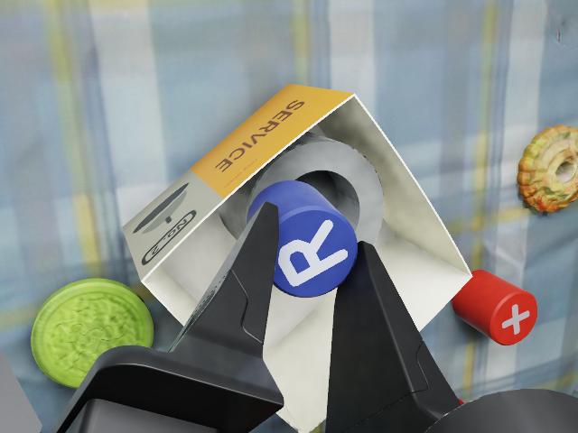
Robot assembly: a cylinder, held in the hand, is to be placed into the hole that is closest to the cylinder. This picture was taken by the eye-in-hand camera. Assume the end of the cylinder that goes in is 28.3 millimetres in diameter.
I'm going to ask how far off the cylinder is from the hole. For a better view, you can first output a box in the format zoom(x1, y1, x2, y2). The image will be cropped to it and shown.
zoom(140, 70, 420, 350)
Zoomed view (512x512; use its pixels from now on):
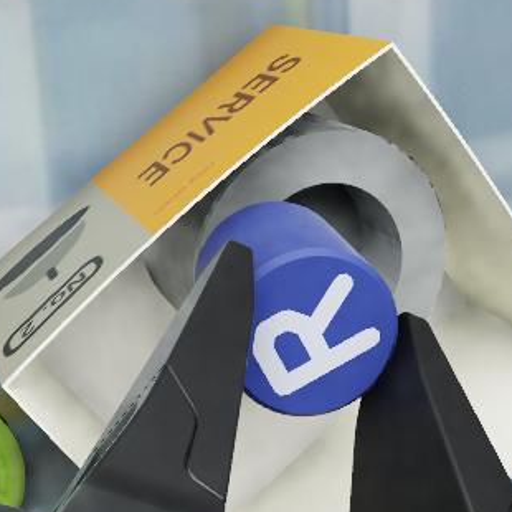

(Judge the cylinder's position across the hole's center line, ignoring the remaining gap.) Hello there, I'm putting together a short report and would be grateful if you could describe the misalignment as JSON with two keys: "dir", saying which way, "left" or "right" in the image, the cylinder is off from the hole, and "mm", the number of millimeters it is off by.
{"dir": "left", "mm": 13.5}

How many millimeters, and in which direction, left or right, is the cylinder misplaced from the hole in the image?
13.5 mm, left

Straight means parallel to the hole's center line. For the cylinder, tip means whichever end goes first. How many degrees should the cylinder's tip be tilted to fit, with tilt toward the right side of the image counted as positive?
-9°

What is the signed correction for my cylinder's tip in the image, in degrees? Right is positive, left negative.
-9°

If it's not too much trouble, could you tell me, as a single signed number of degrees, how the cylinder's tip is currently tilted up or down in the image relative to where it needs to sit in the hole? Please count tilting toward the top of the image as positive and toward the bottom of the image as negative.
+3°

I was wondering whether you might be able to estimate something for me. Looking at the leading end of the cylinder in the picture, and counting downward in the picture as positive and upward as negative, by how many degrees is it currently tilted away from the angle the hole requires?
-3°
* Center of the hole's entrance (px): (326, 266)
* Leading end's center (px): (271, 275)
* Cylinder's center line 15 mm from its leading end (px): (290, 305)
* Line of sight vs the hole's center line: 29°
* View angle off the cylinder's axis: 23°
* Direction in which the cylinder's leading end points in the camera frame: [-0.22, -0.32, 0.92]
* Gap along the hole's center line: 5.6 mm
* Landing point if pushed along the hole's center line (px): (259, 267)
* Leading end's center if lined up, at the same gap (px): (339, 274)
